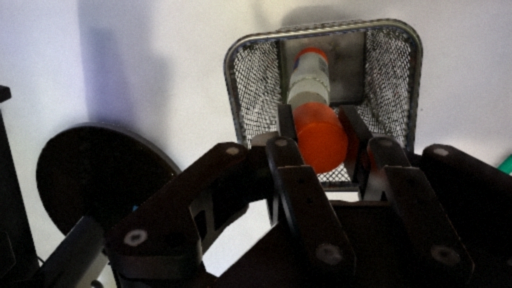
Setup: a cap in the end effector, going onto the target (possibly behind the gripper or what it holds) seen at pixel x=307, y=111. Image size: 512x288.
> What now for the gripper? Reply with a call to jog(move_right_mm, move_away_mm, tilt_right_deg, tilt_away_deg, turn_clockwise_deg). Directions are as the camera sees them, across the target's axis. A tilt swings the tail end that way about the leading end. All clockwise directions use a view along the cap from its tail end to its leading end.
jog(-2.8, -0.8, -9, 2, 0)
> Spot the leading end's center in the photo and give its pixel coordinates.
(311, 126)
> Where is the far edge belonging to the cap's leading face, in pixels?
(310, 150)
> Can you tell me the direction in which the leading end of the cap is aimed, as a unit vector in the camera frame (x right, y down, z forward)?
[0.01, -0.46, 0.89]
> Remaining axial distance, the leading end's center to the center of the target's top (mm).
18.6 mm
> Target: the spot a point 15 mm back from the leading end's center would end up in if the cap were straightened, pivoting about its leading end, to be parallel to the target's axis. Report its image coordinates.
(311, 140)
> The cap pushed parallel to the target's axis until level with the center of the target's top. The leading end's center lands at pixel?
(312, 112)
